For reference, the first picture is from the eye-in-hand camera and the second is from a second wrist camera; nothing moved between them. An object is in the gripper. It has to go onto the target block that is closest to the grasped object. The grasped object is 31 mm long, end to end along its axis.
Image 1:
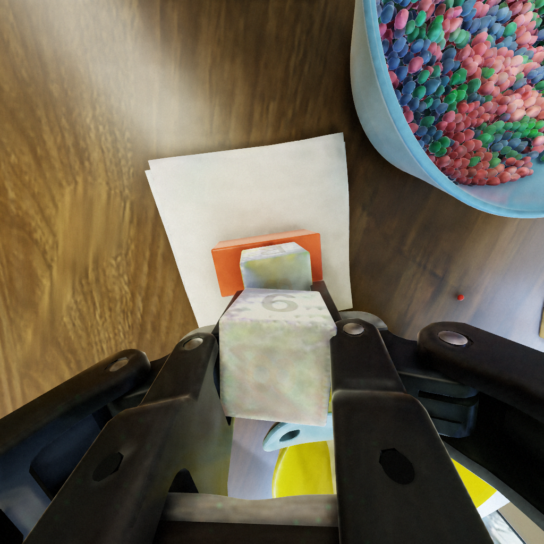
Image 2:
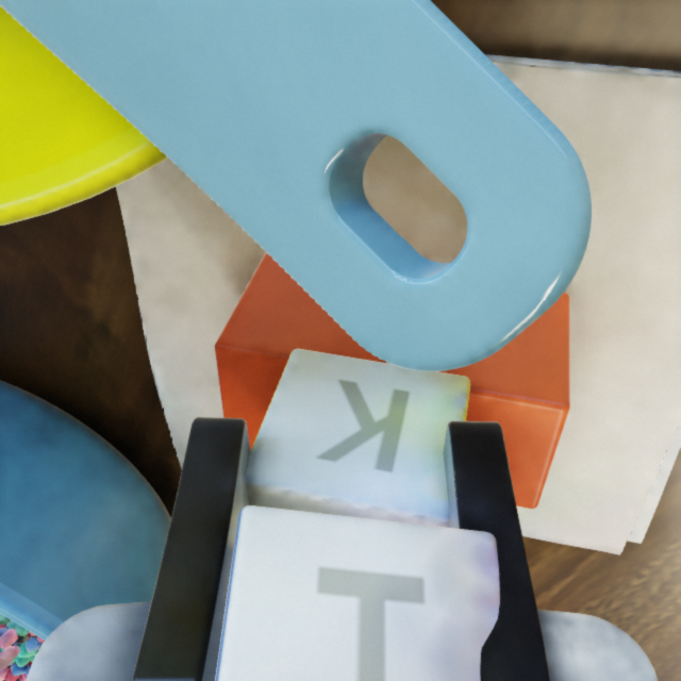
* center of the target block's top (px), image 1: (279, 290)
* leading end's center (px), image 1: (280, 323)
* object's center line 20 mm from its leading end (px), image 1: (276, 352)
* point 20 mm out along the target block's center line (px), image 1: (289, 312)
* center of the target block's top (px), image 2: (340, 561)
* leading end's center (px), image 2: (348, 569)
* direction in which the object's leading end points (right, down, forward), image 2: [0.03, -0.75, 0.67]
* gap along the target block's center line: 7.6 mm
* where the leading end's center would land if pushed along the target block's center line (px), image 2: (360, 520)
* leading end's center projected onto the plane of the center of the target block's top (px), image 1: (277, 314)
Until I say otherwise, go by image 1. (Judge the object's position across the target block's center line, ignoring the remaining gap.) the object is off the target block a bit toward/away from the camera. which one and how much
away, 10.5 mm
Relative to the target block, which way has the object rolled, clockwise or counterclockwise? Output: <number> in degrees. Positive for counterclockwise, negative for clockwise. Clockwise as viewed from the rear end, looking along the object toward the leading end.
-11
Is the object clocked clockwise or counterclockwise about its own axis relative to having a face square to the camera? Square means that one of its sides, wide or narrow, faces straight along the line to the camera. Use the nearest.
counterclockwise
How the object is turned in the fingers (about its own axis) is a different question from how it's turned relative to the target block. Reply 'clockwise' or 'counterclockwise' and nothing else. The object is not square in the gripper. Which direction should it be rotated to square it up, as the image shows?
counterclockwise
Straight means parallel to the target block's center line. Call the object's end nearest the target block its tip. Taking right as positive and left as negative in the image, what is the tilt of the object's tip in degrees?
10°
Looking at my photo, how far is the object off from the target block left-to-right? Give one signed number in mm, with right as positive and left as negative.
-4.5 mm
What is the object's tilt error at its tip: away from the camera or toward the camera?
The tip is off by 9° away from the camera.
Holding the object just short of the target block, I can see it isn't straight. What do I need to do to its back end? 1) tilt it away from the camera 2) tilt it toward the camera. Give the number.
1
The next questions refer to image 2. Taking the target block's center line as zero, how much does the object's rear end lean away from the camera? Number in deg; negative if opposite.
5
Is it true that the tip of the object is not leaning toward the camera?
No
